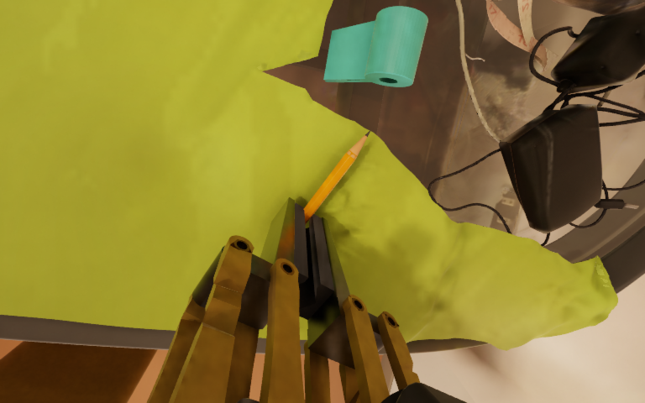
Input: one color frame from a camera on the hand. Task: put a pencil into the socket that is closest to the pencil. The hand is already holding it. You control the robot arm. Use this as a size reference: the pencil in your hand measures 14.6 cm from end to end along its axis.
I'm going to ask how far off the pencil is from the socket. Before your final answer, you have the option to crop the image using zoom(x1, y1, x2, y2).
zoom(310, 60, 450, 200)
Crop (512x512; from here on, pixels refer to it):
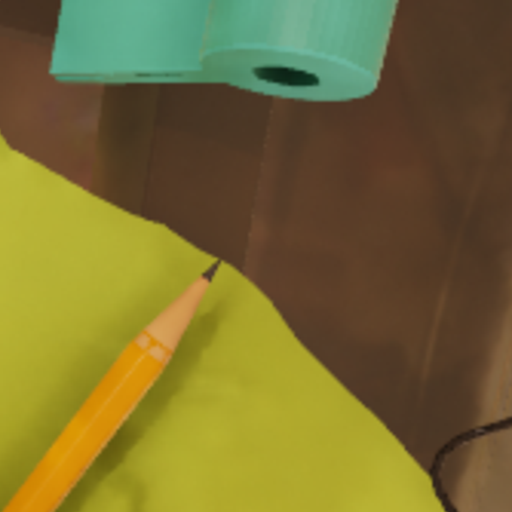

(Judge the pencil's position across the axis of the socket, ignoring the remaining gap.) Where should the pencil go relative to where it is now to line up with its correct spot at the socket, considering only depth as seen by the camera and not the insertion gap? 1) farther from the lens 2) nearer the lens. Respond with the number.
2
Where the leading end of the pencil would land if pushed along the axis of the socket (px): [260, 77]
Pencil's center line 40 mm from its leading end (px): [70, 456]

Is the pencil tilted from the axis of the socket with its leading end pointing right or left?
Right

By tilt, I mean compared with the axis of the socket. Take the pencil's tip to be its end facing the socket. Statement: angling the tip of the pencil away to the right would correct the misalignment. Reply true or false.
false
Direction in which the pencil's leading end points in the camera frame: [0.59, -0.76, -0.28]
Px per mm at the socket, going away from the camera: 1.8
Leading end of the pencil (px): [220, 259]
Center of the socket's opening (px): [285, 76]

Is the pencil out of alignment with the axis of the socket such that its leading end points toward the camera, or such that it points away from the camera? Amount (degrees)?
Toward, 2°
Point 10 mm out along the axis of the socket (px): [270, 146]
